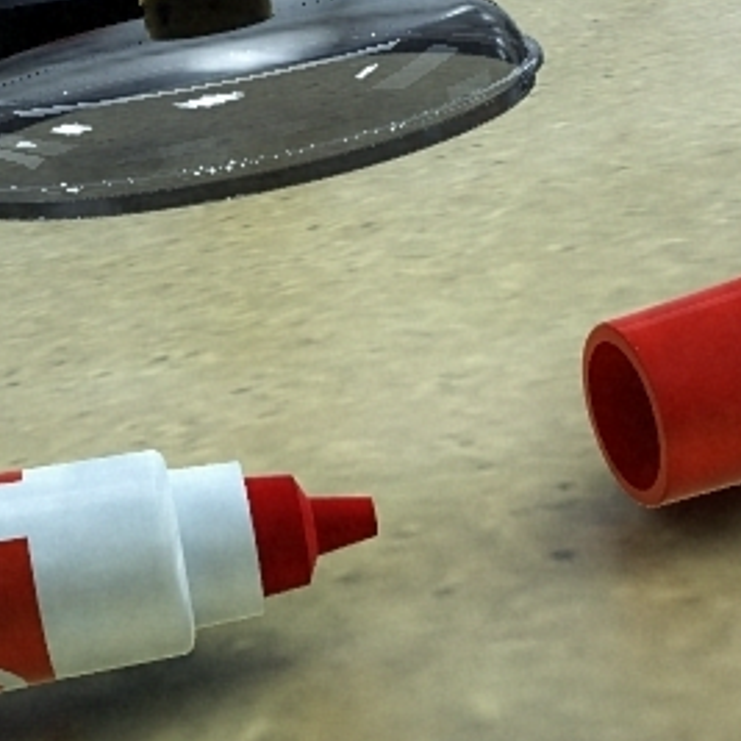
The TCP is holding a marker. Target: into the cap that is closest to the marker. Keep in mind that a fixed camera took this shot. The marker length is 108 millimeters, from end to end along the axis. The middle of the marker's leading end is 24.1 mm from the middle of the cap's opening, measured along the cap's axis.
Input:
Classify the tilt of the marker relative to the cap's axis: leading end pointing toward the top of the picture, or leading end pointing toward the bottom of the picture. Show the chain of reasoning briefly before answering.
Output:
Leading end at x=373, y=516
20 mm back along its center line: x=124, y=559
If it were straight, that would be at x=132, y=590
The difference has a component of 31.3 px toward the top of the picture
At about 12.84 px/mm, that's 31.3 / 12.84 = 2.4 mm
Its rear end leans asin(2.4 / 20) = 7° that way, so its leading end points toward the bottom of the picture
So: down
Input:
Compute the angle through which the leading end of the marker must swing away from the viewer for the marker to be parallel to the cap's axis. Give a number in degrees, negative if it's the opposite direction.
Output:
6
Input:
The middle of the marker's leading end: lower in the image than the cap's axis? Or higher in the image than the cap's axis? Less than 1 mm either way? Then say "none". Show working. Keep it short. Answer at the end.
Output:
Leading end at x=373, y=516, cap at x=623, y=416
Gap along the axis ≈ 24.1 mm
Pushed straight in, it lands at x=640, y=434
Its miss has a component of 22.3 px toward the bottom of the picture
Scale that way ≈ 11.76 px/mm
Offset = 22.3 / 11.76 = 1.9 mm
So: lower
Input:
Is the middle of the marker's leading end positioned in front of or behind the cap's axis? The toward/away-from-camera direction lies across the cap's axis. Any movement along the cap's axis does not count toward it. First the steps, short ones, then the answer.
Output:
Leading end at x=373, y=516, cap at x=623, y=416
Gap along the axis ≈ 24.1 mm
Pushed straight in, it lands at x=640, y=434
Its miss has a component of 11.3 px toward the viewer
Scale that way ≈ 4.46 px/mm
Offset = 11.3 / 4.46 = 2.5 mm
So: in front
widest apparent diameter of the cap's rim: 155 px
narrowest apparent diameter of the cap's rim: 58 px
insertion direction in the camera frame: [0.92, -0.27, 0.27]
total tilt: 9°
